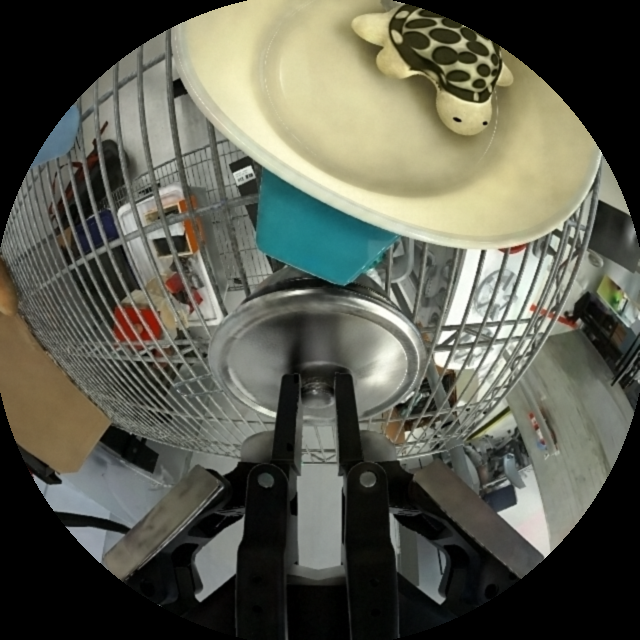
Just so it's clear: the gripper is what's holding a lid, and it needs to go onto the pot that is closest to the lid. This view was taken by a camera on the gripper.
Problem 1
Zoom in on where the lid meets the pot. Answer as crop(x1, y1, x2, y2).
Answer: crop(140, 150, 470, 480)
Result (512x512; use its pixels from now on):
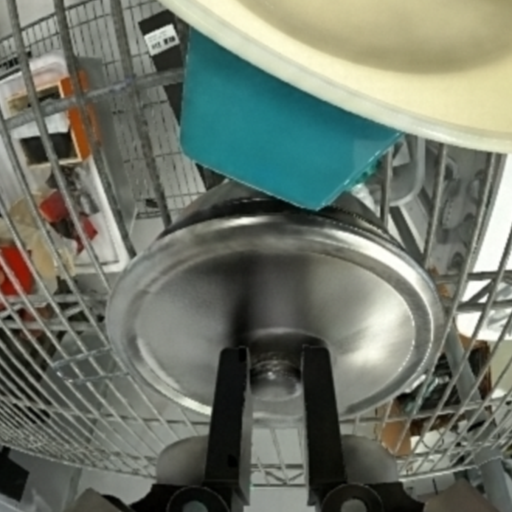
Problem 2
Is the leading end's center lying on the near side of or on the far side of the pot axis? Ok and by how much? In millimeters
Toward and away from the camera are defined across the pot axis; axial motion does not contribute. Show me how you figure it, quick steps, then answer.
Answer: Leading end at (275, 357), pot at (277, 332)
Gap along the axis ≈ 14.6 mm
Pushed straight on, it lands at (276, 320)
Its miss has a component of 11.5 px to the near side
Scale that way ≈ 2.02 px/mm
Offset = 11.5 / 2.02 = 5.7 mm
=> 5.7 mm to the near side
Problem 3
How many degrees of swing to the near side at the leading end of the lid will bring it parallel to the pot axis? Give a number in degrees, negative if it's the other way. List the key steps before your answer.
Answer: If it were straight, the lid would be seen about 54° from end-on
It's seen about 56° from end-on
Its tail end leans 56 - 54 = 2° to the far side, so its leading end points to the near side
=> -2
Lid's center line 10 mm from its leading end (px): (274, 387)
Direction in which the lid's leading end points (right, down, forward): [0.00, -0.65, 0.76]
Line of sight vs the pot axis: 50 degrees
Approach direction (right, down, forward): [0.02, -0.62, 0.78]
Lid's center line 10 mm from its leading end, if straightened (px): (274, 387)
